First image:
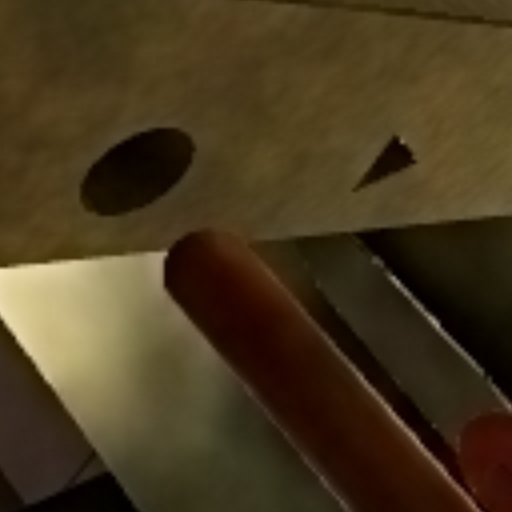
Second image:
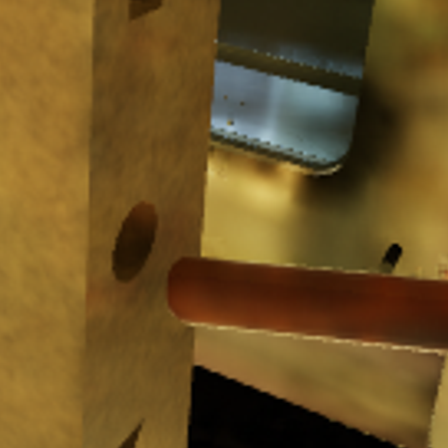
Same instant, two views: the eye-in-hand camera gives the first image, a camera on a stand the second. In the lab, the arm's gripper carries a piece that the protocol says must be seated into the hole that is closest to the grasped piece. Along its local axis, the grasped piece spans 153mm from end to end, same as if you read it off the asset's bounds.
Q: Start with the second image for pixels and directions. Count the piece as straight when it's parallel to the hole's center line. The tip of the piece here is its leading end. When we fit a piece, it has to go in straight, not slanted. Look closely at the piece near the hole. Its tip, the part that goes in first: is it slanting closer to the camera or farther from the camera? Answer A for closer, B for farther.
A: A
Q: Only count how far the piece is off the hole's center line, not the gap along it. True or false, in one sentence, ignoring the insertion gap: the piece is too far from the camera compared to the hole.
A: False, it is not too far from the camera.
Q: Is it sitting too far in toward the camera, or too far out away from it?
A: Too far in toward the camera
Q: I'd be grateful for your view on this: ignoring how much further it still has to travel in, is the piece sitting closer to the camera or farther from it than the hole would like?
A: closer
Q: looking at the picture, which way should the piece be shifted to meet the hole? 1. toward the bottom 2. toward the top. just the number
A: 2
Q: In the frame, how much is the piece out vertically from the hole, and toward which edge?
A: 4.1 mm, toward the bottom edge
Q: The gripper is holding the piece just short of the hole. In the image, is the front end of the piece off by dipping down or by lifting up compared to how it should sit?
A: down
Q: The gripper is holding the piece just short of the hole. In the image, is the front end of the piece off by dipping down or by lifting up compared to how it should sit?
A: down
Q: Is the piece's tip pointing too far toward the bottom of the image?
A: Yes
